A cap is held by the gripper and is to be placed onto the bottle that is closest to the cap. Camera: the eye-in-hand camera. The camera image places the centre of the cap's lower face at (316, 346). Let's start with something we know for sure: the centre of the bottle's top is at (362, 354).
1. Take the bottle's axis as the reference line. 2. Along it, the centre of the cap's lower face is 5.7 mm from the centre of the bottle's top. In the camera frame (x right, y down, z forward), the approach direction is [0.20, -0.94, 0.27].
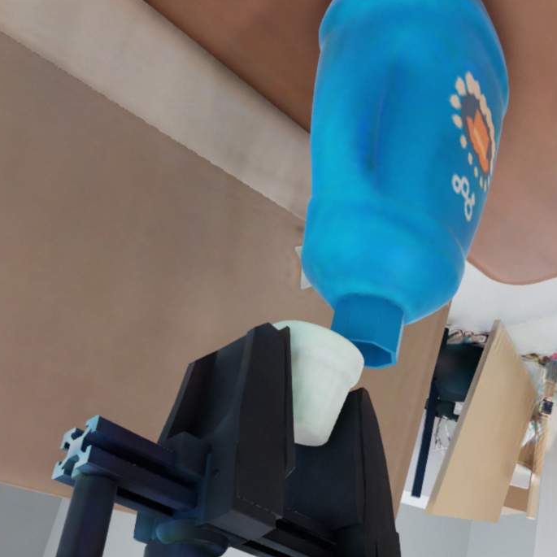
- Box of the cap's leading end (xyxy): [269, 318, 365, 370]
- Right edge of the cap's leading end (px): (365, 361)
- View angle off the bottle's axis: 68°
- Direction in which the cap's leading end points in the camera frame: [0.31, -0.90, 0.30]
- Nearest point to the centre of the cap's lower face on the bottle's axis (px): (358, 373)
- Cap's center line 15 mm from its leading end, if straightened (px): (304, 401)
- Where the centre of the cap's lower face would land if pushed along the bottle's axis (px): (321, 325)
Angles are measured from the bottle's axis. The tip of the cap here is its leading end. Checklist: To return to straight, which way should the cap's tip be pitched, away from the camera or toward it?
The tip should be pitched 2° toward the camera.
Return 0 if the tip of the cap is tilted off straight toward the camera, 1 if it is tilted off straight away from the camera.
1
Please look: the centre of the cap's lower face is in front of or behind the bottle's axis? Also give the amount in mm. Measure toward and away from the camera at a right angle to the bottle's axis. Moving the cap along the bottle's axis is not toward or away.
In front, 12.7 mm
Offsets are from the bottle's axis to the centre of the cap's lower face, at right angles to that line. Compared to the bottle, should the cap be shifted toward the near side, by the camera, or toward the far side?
Toward the far side, 12.7 mm.
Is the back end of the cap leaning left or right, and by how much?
Left, 6°
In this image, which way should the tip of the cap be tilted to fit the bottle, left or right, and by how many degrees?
Left, 6 degrees
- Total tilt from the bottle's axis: 6°
